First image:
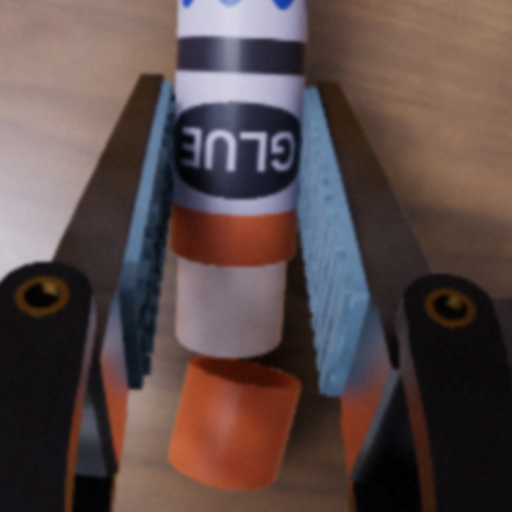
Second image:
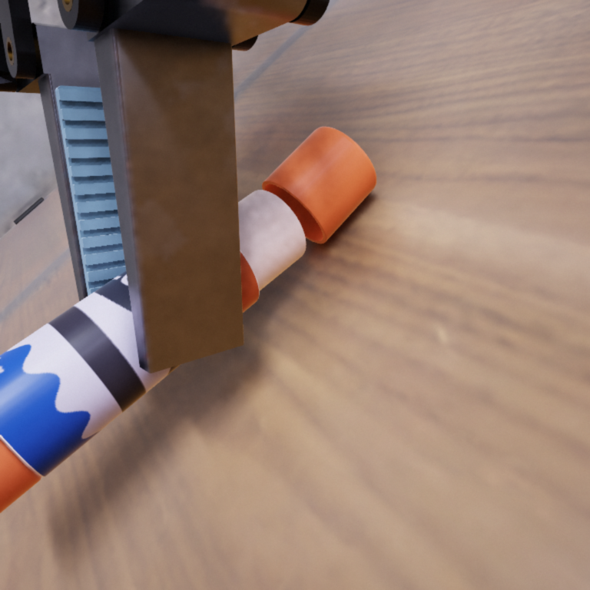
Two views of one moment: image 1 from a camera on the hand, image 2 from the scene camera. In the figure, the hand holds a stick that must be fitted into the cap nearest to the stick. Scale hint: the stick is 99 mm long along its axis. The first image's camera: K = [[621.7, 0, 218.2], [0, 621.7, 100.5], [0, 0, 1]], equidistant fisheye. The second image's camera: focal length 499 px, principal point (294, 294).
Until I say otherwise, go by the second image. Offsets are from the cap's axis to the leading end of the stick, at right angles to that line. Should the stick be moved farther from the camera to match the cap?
Yes
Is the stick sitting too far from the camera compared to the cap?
No
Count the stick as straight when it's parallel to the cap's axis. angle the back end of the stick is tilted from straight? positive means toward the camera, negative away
+16°
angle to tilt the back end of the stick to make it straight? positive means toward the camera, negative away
-16°
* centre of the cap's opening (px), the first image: (245, 372)
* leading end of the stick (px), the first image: (228, 335)
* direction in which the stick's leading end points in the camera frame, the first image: [-0.04, 1.00, 0.05]
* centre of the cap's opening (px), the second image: (293, 213)
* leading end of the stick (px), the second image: (276, 225)
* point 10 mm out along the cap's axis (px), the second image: (271, 236)
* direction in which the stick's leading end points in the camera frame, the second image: [0.67, -0.58, 0.45]
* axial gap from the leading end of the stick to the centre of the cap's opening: 8.3 mm
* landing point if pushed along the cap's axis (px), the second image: (295, 205)
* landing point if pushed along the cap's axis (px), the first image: (220, 371)
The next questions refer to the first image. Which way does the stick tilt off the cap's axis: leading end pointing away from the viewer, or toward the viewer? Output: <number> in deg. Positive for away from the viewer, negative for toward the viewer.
16
